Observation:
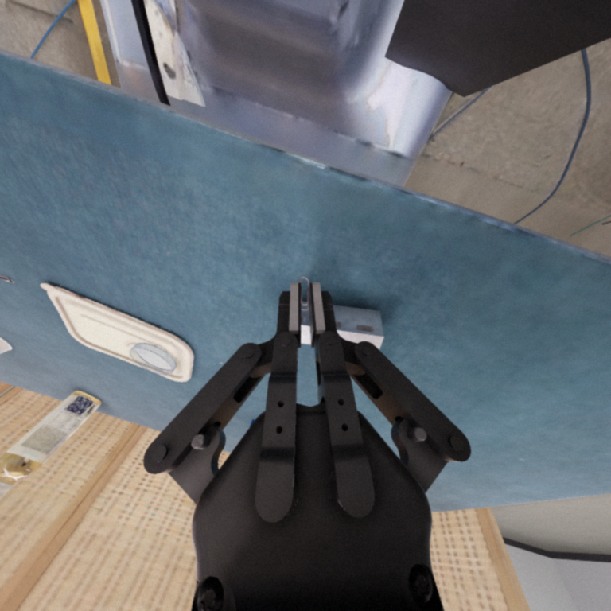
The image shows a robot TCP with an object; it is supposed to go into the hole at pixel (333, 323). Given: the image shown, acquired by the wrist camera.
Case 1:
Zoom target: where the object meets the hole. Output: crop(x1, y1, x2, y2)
crop(260, 250, 380, 370)
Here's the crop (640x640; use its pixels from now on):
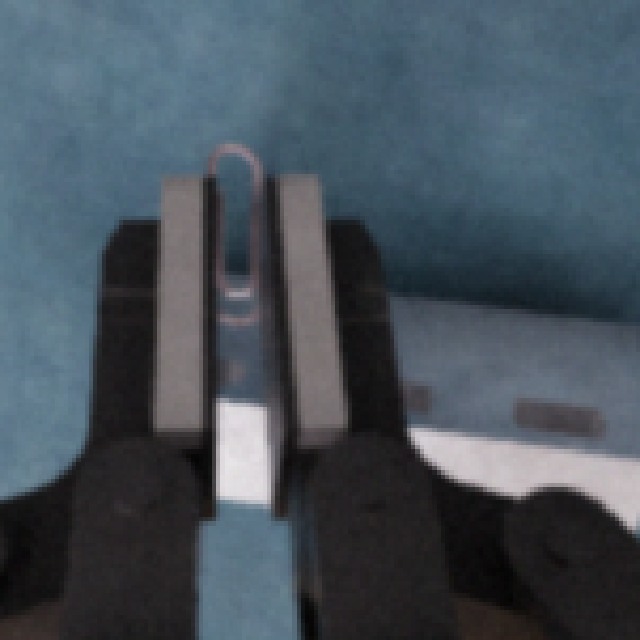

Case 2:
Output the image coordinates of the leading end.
[235, 324]

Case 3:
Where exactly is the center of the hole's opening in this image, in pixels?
[389, 394]

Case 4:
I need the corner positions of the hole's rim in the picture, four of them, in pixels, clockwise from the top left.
[347, 374], [434, 386], [432, 415], [342, 403]

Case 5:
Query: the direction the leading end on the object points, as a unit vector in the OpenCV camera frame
[-0.01, 0.81, 0.59]

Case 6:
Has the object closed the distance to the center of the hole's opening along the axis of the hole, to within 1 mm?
no

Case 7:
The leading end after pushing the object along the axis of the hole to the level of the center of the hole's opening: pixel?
[234, 398]

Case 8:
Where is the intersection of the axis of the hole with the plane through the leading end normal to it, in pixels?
[399, 320]

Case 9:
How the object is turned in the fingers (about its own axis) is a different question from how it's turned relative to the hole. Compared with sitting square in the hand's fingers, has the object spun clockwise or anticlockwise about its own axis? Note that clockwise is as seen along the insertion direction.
clockwise

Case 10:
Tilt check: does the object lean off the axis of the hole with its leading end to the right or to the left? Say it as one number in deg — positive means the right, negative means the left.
0

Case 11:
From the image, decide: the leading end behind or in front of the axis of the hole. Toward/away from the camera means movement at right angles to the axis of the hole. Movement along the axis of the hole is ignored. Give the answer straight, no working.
in front

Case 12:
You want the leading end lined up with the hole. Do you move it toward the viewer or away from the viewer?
away
